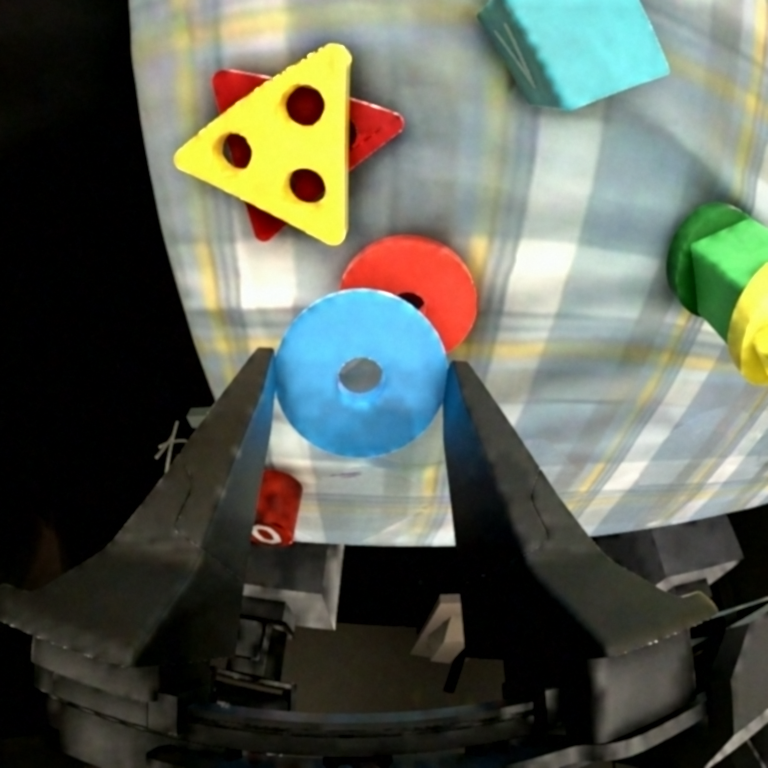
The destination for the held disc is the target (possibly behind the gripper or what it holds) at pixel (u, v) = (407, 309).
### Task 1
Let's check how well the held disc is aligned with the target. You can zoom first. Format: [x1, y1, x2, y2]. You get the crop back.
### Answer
[240, 190, 560, 510]
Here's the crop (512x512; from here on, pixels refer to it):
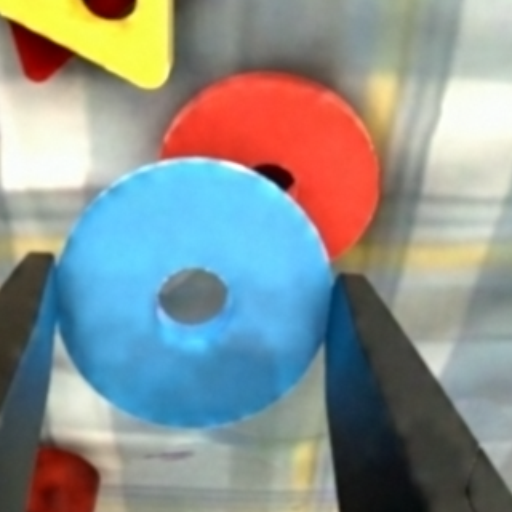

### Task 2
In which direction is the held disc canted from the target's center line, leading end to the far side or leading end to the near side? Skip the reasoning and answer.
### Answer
Far side

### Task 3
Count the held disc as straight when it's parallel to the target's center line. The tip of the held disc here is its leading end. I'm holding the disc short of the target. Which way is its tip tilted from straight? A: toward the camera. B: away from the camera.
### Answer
B

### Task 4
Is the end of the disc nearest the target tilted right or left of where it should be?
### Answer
left

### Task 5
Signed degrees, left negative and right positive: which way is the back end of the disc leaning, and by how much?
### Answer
+6.3°

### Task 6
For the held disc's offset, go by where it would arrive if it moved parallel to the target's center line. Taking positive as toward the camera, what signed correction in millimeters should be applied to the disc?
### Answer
+4.6 mm

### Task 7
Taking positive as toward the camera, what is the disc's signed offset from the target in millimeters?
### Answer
-4.6 mm

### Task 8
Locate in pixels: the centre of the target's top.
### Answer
[267, 190]

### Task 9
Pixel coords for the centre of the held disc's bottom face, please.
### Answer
[192, 290]

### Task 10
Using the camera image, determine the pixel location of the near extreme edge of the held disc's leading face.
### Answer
[194, 157]

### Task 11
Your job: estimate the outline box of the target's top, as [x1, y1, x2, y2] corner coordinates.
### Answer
[156, 84, 379, 278]

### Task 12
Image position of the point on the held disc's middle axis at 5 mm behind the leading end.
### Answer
[193, 299]

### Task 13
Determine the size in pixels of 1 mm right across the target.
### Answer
5.1

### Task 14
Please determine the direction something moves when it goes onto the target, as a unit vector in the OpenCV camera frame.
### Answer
[0.05, -0.65, 0.76]

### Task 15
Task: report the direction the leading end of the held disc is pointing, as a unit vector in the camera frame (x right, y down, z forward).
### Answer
[-0.09, -0.32, 0.94]

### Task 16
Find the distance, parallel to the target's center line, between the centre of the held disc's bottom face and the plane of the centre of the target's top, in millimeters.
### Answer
27.0 mm

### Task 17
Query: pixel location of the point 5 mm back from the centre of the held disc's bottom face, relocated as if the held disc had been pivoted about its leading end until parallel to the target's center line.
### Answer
[189, 310]

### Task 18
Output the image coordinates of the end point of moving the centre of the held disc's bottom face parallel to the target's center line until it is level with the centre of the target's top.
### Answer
[205, 205]

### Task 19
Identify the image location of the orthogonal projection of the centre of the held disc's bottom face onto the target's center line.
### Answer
[267, 274]
